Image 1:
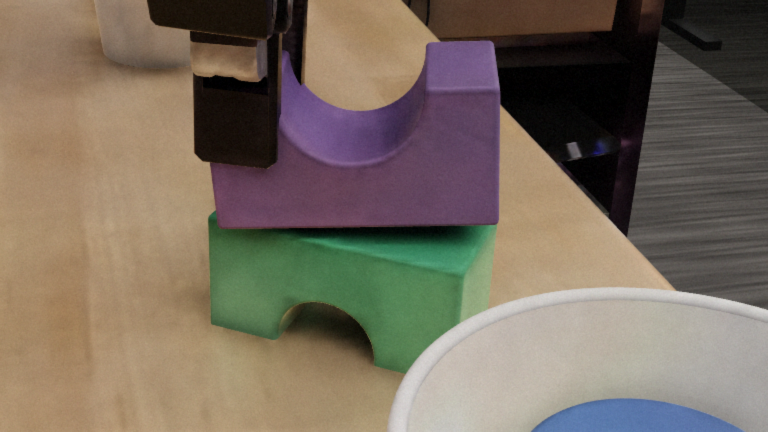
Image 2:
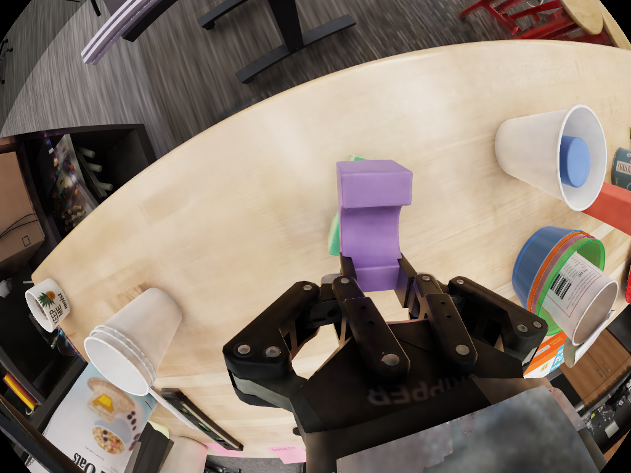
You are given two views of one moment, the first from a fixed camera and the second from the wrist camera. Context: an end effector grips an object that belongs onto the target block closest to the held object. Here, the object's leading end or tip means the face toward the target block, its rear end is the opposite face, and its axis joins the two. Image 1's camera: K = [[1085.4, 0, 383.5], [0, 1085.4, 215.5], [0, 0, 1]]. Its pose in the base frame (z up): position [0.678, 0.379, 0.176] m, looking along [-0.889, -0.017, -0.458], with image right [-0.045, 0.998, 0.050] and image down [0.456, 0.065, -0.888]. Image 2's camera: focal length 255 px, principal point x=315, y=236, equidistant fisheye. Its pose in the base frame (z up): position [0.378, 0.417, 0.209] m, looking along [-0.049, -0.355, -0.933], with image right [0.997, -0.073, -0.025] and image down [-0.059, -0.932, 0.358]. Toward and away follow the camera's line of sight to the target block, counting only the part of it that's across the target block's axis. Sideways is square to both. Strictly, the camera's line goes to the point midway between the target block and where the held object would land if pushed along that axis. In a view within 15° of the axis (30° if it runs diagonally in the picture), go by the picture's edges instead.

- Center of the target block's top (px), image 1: x=355, y=214
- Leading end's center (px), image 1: x=361, y=197
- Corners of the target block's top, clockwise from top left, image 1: x=205, y=215, x=263, y=165, x=500, y=213, x=463, y=273
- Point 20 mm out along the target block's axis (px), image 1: x=357, y=149
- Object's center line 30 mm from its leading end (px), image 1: x=355, y=97
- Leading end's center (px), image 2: x=365, y=213
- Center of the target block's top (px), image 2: x=366, y=214
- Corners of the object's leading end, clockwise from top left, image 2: x=335, y=161, x=392, y=159, x=388, y=258, x=340, y=262
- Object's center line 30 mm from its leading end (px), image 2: x=374, y=232
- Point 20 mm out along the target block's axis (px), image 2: x=371, y=222
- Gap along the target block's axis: 4.9 mm
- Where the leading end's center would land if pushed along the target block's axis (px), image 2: x=364, y=212
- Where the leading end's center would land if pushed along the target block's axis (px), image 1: x=360, y=212
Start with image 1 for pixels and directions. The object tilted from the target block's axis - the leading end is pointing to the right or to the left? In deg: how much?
Right, 5°
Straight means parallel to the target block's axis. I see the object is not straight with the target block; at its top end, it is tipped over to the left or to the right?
It is tipped to the left.
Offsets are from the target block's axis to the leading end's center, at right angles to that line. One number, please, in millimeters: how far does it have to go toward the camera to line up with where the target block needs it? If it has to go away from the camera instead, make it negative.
+1.4 mm
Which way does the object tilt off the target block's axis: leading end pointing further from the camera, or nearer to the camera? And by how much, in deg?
0°
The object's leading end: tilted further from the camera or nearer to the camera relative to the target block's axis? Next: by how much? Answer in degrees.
0°
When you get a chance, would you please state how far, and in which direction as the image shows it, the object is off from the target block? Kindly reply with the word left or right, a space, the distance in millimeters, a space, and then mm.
right 1.6 mm
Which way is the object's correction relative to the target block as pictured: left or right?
Left
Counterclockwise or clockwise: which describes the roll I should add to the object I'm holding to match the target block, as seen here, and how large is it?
Clockwise, 17°.
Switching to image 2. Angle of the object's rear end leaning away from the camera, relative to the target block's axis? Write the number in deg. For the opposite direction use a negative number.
5
